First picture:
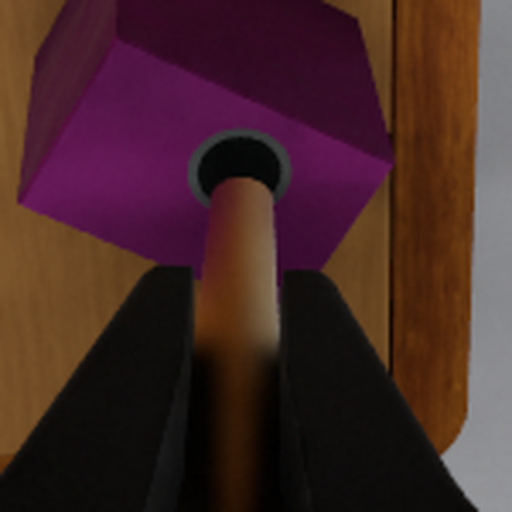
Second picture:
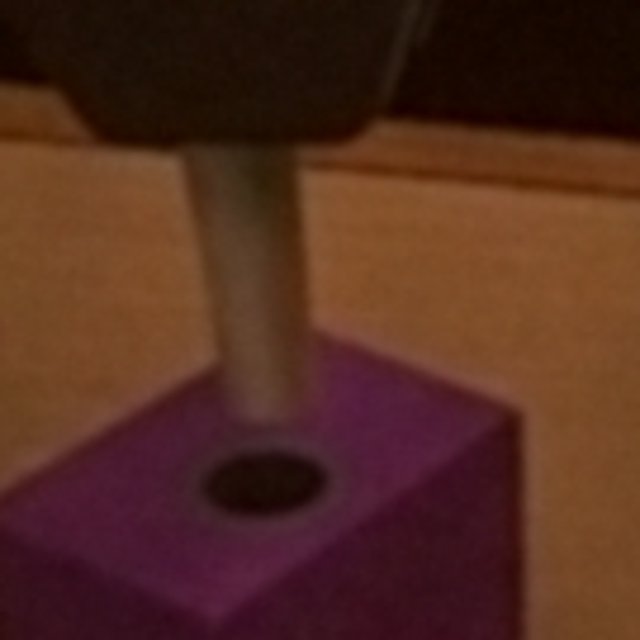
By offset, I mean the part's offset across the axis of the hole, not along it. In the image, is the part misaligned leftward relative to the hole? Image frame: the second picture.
No

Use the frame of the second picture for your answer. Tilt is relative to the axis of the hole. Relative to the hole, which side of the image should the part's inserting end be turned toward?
Left

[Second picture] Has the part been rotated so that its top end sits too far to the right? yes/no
no

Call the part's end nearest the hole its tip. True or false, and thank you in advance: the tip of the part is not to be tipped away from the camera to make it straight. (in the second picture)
False
